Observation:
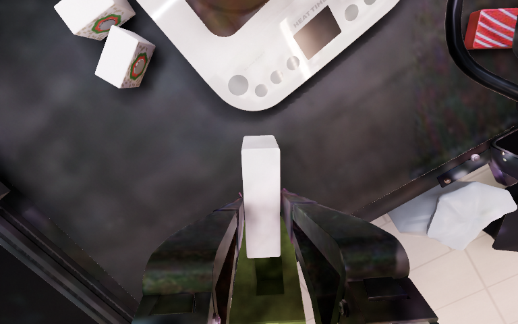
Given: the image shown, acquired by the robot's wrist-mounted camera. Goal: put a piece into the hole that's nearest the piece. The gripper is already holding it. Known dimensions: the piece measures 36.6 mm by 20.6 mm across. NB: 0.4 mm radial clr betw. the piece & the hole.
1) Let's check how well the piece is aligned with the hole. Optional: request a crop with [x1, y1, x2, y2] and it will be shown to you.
[150, 64, 410, 324]
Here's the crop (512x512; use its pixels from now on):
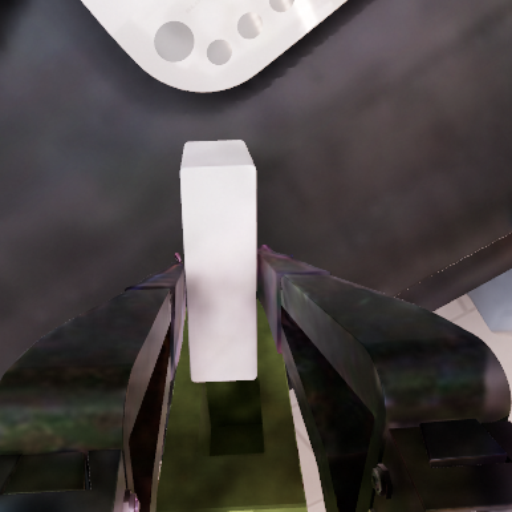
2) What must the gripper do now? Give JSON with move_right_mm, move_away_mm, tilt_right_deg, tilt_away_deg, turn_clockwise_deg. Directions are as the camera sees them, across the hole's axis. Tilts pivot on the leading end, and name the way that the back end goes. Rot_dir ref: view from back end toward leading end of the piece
{"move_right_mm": 0.2, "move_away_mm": -5.5, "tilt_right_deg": -5, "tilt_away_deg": -2, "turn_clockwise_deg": 4}
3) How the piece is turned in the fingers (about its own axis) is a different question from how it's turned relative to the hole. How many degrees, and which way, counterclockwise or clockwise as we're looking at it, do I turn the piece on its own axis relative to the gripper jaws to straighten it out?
2 degrees counterclockwise
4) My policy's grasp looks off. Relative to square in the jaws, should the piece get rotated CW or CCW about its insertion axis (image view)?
CCW
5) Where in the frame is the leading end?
(221, 346)
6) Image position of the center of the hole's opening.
(230, 409)
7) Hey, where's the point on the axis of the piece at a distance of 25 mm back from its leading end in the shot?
(219, 281)
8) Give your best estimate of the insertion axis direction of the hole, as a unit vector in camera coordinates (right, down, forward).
[0.12, 0.94, 0.32]
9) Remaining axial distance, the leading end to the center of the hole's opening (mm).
22.3 mm
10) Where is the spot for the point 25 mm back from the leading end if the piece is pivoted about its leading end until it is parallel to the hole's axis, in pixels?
(213, 282)
